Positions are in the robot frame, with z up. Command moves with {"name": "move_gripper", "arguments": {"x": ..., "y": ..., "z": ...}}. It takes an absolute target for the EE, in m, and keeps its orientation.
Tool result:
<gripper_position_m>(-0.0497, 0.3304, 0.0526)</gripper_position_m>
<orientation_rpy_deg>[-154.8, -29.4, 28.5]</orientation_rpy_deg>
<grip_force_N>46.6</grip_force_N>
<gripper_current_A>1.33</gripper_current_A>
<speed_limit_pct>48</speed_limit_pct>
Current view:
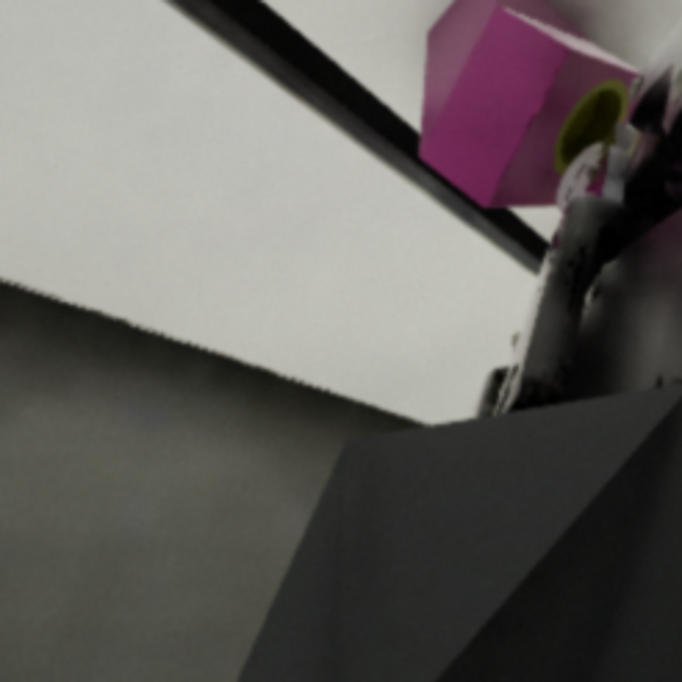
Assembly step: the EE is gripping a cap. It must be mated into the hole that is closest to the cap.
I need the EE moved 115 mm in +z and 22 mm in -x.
{"name": "move_gripper", "arguments": {"x": -0.0717, "y": 0.3304, "z": 0.1676}}
